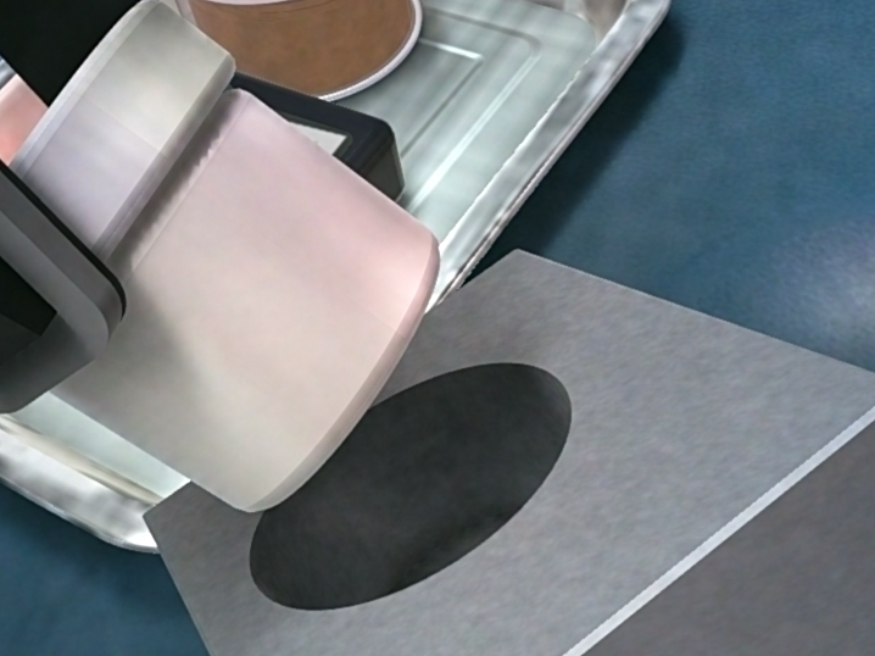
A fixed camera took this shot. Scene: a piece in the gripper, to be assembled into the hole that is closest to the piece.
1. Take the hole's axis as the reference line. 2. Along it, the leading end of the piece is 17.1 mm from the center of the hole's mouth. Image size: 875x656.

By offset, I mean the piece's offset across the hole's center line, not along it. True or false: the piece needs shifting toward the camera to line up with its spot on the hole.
True

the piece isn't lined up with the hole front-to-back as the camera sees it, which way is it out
back, away from the camera

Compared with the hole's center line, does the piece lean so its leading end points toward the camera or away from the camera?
toward

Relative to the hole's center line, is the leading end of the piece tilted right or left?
right

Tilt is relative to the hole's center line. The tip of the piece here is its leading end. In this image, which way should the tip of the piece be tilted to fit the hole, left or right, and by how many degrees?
Left, 22 degrees
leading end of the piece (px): (345, 376)
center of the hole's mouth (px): (405, 475)
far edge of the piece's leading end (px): (331, 340)
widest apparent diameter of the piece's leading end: 332 px
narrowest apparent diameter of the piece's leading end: 74 px
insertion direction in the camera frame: [0.46, 0.76, 0.46]
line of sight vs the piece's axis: 77°
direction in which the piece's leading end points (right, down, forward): [0.78, 0.54, 0.32]
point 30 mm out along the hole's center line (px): (299, 310)
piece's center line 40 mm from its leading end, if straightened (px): (186, 129)
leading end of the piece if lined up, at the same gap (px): (347, 384)
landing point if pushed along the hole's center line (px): (402, 466)
